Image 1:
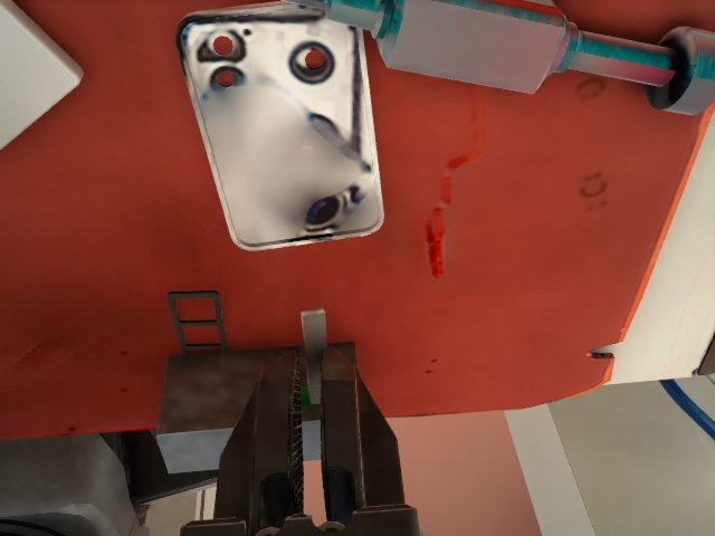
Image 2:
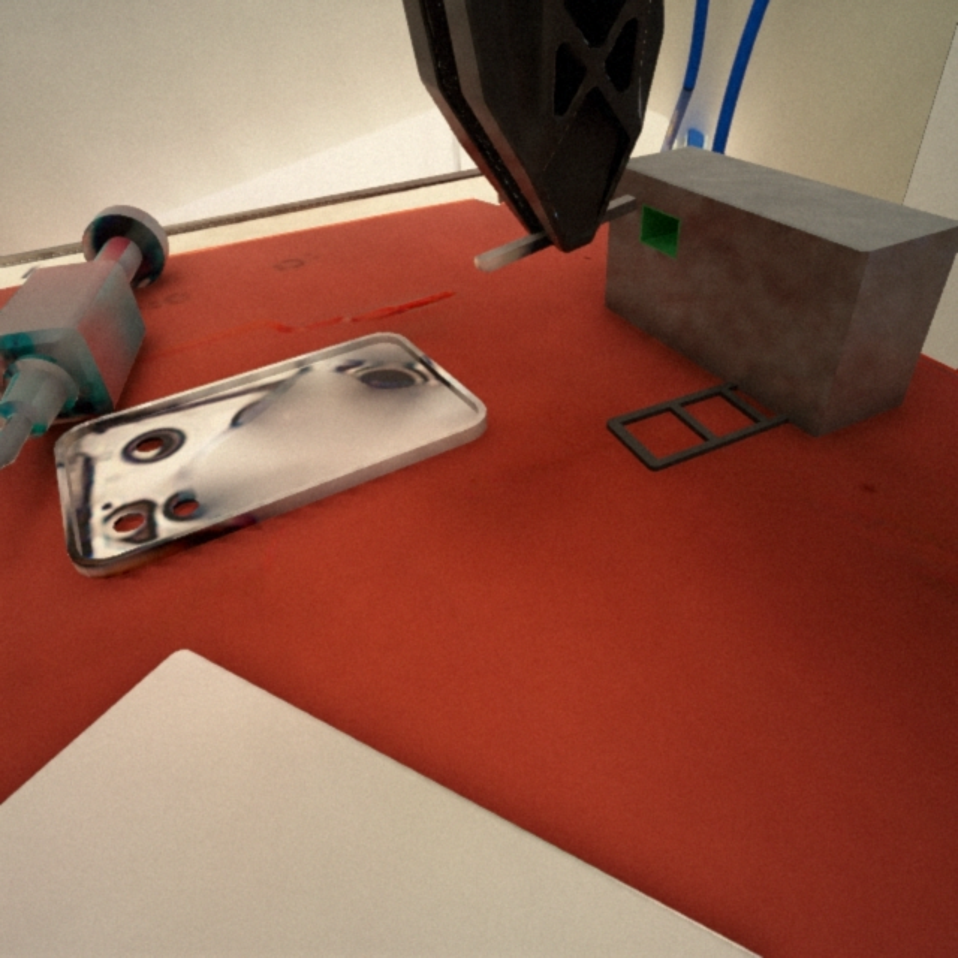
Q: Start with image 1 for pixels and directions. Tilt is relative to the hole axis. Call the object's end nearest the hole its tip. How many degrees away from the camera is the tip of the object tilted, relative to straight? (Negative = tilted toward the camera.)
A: -9°
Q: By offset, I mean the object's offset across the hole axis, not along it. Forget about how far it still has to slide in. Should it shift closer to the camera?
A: No
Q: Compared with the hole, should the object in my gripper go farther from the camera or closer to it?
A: It should go farther from the camera.
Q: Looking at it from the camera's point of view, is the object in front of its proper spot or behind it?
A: front
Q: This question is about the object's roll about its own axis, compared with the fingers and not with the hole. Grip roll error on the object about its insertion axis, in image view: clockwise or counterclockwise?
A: counterclockwise
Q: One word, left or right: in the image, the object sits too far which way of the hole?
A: right
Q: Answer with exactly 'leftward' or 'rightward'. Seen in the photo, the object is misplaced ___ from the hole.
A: rightward
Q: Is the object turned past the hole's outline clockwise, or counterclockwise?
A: counterclockwise
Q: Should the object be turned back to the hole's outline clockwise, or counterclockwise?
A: clockwise
